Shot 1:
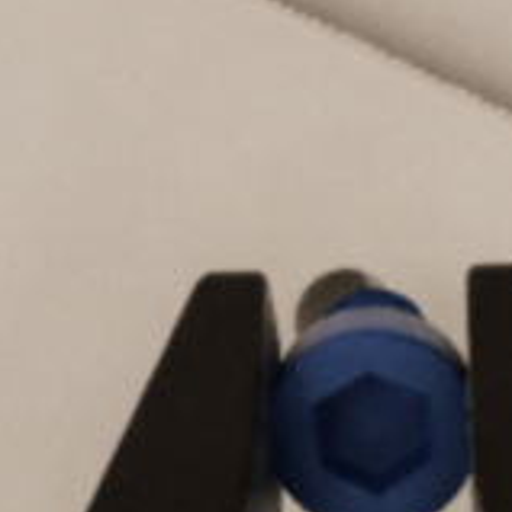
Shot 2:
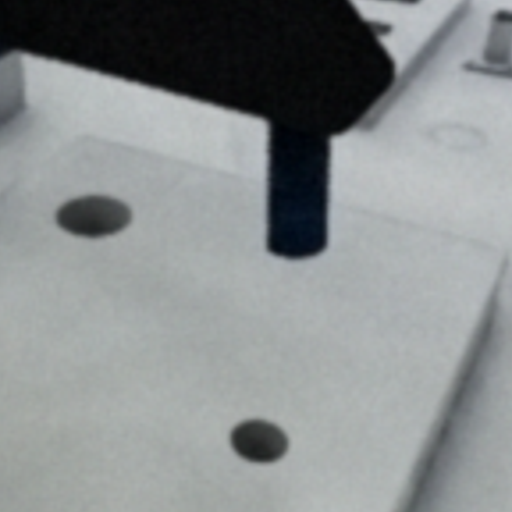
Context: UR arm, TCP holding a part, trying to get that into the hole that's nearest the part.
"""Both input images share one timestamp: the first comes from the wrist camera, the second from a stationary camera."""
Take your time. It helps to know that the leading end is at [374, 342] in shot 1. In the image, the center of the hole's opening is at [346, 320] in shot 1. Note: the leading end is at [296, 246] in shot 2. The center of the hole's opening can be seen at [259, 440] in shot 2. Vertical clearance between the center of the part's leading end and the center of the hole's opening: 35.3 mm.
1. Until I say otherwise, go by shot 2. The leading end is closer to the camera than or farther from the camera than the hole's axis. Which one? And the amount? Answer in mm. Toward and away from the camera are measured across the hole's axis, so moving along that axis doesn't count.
4 mm farther
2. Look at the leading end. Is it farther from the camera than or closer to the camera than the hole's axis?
Farther
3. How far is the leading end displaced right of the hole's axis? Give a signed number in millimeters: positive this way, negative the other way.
2
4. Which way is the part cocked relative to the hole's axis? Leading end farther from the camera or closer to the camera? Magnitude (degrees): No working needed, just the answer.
9 degrees closer
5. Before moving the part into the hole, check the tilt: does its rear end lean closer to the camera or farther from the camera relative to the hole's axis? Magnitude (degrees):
9 degrees farther
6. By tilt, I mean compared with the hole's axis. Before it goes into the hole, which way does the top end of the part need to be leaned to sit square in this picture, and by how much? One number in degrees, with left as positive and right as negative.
-5°
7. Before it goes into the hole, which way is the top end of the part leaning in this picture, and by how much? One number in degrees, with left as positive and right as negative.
5°
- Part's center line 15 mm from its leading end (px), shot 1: [373, 387]
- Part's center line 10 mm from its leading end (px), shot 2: [298, 179]
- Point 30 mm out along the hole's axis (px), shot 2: [277, 290]
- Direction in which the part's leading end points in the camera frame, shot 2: [0.08, 0.90, 0.43]
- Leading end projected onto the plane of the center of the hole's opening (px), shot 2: [273, 426]
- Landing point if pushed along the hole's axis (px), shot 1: [309, 294]
